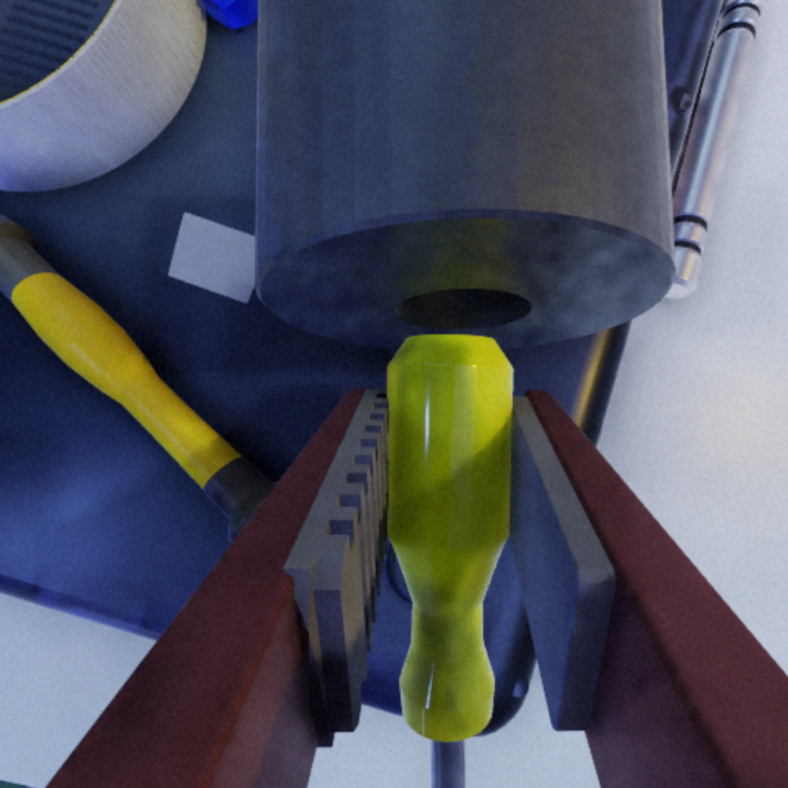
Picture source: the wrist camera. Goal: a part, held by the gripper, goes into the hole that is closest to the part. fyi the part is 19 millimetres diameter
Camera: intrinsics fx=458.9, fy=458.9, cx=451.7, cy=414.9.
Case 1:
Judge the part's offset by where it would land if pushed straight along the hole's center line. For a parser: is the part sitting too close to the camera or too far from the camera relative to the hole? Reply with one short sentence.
It is too close to the camera.
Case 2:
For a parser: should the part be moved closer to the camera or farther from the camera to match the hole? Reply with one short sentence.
It should be moved farther from the camera.
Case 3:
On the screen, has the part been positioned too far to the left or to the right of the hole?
It has been positioned too far to the left.
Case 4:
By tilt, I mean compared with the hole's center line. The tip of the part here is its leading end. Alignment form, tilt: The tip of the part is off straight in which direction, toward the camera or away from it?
The tip is off straight by 7.1° toward the camera.
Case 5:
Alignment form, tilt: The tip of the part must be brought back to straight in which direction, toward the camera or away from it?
The tip must be brought back 7.1° away from the camera.
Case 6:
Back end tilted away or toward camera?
away
